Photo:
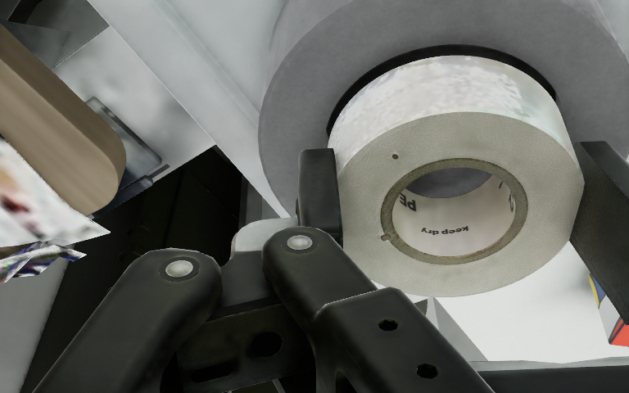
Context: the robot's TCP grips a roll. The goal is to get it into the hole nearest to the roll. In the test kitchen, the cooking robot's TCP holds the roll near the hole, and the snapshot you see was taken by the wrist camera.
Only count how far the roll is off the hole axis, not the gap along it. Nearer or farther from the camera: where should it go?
farther
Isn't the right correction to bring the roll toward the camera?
No
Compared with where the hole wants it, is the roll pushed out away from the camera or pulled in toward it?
Pulled in
